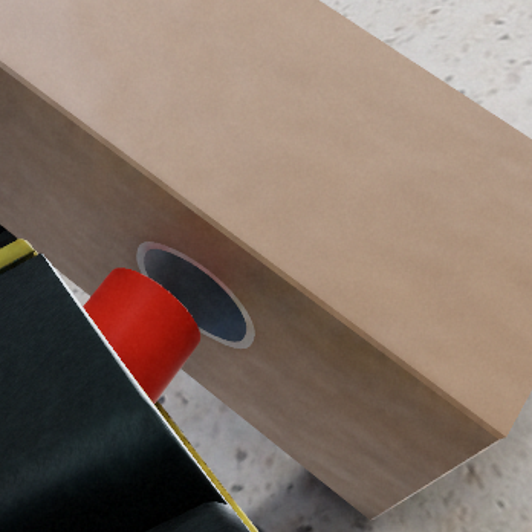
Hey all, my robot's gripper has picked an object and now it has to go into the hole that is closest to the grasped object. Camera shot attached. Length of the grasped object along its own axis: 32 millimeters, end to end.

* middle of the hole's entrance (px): [194, 295]
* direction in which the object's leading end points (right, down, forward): [0.60, -0.62, 0.50]
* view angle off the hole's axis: 67.9 degrees
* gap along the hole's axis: 6.1 mm
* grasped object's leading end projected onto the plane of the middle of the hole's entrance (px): [180, 274]
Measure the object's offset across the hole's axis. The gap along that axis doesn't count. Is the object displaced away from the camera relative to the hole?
No
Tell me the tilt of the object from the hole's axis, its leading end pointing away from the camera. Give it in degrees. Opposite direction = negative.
0.6
